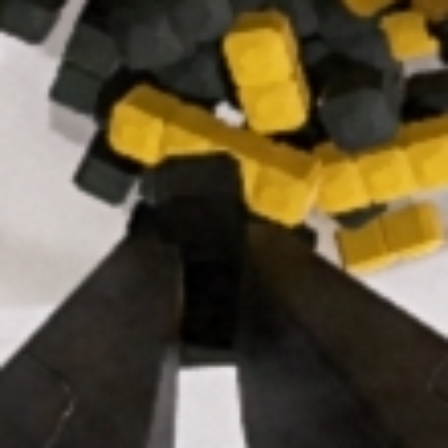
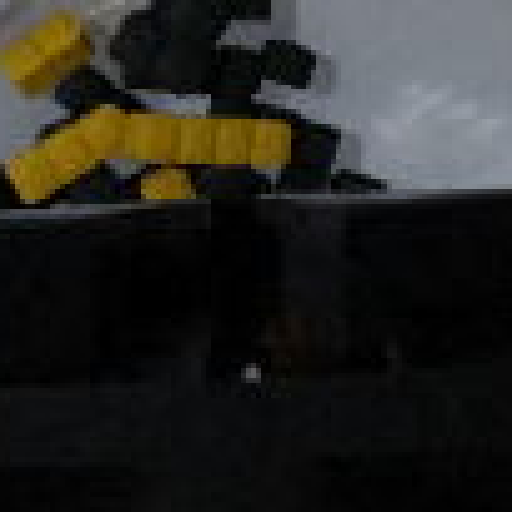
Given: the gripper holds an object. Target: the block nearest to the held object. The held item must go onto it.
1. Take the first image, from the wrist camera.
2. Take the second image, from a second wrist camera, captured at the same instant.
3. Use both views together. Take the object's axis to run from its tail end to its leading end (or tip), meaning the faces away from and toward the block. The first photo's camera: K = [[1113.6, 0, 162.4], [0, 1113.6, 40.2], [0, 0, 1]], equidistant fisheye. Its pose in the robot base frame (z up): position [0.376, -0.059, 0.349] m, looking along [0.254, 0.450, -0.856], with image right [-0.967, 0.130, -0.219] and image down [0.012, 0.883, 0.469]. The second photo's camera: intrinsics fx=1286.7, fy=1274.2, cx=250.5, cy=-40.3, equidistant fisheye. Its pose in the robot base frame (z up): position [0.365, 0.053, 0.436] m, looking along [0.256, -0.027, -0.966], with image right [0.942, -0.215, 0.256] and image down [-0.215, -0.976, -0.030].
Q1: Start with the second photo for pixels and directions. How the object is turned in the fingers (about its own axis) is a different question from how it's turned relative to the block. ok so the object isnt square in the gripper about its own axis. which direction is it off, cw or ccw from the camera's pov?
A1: ccw
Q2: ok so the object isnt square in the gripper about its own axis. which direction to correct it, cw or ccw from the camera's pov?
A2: cw
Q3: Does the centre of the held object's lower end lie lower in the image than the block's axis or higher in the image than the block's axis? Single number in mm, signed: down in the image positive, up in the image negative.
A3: -1
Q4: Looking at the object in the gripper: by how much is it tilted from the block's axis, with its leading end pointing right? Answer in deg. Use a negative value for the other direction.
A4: 15
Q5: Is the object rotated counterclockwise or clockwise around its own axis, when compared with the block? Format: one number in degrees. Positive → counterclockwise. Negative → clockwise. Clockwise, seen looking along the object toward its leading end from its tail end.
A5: -15
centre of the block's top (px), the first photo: [263, 85]
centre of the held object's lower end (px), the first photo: [200, 244]
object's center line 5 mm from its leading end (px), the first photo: [203, 277]
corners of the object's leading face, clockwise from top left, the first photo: [152, 155], [240, 149], [243, 321], [164, 326]
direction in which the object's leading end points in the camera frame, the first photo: [-0.04, -0.51, 0.86]
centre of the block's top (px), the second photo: [180, 214]
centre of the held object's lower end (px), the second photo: [238, 244]
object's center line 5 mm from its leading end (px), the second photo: [238, 251]
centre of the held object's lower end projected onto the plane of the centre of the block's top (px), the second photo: [191, 209]
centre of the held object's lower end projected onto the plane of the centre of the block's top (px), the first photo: [248, 88]
